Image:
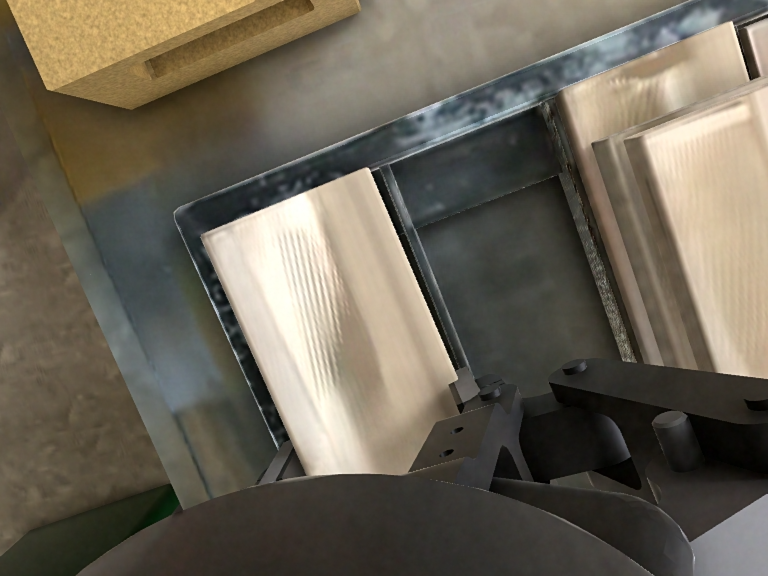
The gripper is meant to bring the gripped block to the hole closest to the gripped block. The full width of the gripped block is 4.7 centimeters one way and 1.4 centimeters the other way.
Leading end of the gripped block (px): (285, 203)
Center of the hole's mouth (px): (222, 39)
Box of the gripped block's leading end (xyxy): [198, 165, 369, 239]
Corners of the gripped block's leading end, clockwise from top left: (198, 235), (369, 165), (363, 175), (206, 239)
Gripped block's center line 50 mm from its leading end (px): (359, 373)
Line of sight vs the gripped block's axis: 82.8 degrees
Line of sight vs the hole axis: 73.0 degrees
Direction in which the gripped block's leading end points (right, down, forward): [-0.39, -0.92, -0.06]
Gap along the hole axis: 44.5 mm
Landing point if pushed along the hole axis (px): (219, 40)
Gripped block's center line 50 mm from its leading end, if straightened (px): (354, 372)
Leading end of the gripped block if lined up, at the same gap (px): (288, 202)
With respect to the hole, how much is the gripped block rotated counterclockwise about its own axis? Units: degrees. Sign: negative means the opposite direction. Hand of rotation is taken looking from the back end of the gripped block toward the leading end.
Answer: -14.7
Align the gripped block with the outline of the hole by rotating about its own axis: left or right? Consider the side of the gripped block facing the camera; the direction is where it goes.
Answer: Left
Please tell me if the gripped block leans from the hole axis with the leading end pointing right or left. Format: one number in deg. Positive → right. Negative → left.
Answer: -1.4
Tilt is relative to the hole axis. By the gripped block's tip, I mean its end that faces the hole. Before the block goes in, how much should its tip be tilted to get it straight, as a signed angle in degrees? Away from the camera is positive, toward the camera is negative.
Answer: -4.9°
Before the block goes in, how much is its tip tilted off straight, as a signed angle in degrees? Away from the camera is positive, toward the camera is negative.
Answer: +4.9°
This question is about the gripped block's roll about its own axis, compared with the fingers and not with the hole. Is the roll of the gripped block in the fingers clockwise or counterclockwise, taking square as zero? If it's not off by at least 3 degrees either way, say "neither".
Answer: Clockwise
